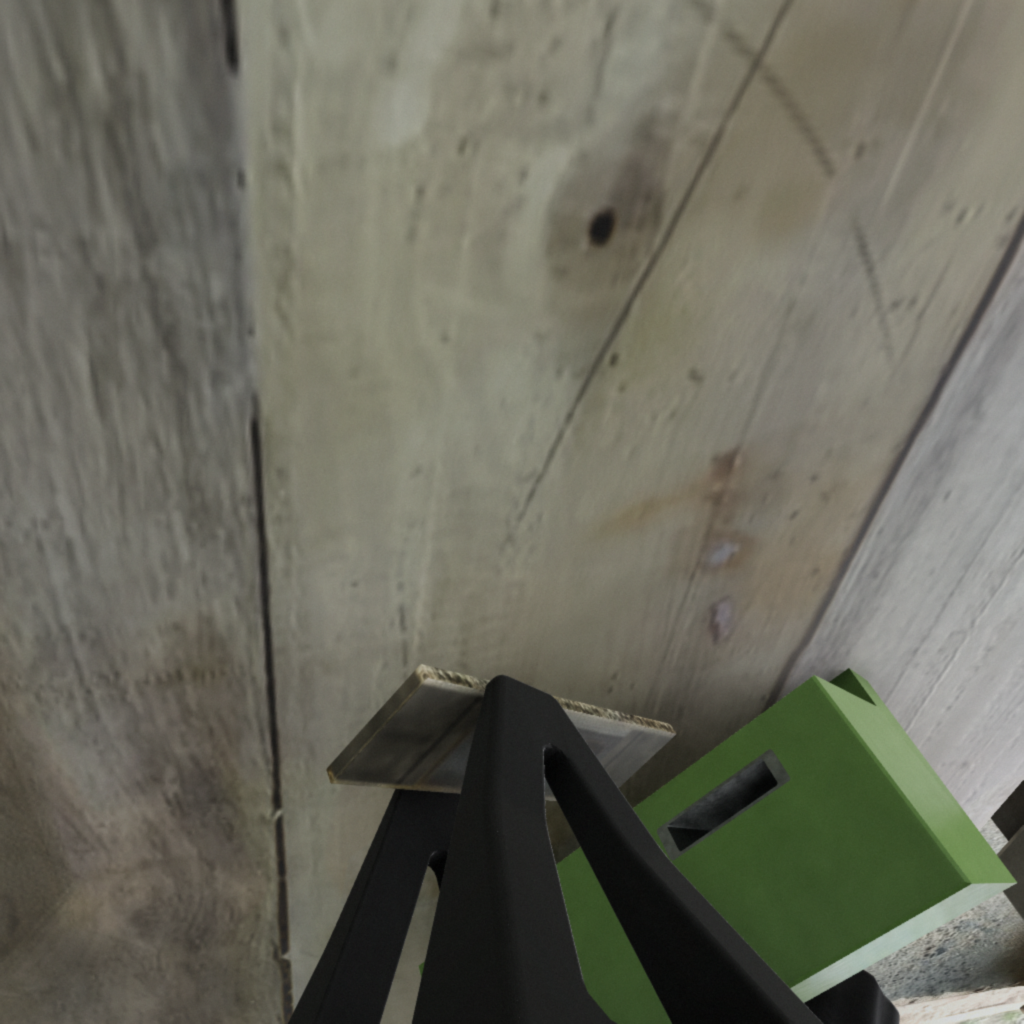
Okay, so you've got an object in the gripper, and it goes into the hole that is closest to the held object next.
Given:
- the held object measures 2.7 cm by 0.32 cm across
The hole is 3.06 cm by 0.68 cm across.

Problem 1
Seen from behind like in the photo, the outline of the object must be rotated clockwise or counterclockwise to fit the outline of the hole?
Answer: clockwise
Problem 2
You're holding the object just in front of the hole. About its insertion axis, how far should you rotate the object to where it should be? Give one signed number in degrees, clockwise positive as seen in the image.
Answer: +5°
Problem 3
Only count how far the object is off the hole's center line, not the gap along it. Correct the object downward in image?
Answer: Yes
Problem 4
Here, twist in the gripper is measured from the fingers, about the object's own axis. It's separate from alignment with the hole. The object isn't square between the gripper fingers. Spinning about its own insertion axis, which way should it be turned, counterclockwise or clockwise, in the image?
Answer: clockwise
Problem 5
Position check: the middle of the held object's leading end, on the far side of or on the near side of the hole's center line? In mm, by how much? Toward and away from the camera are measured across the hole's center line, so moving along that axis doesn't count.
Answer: far side, 15 mm
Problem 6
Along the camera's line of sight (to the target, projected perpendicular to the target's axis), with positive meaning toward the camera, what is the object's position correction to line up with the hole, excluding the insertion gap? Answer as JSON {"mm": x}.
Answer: {"mm": 15}
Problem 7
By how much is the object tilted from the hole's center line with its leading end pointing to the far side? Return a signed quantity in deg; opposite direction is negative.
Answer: 1
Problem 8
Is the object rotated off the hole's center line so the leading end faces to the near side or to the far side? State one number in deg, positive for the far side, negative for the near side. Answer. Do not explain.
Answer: 1
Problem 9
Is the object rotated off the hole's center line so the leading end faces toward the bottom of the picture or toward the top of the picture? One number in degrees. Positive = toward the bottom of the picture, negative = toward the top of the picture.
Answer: -1
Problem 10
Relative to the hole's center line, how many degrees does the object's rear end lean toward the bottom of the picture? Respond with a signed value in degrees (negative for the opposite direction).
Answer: 1
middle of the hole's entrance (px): (720, 805)
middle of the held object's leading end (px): (635, 764)
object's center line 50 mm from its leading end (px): (500, 744)
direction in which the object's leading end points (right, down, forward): [0.64, 0.32, 0.70]
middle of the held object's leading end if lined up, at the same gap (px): (687, 801)
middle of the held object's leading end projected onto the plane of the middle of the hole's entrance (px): (668, 771)
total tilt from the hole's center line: 2 degrees
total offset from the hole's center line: 16 mm
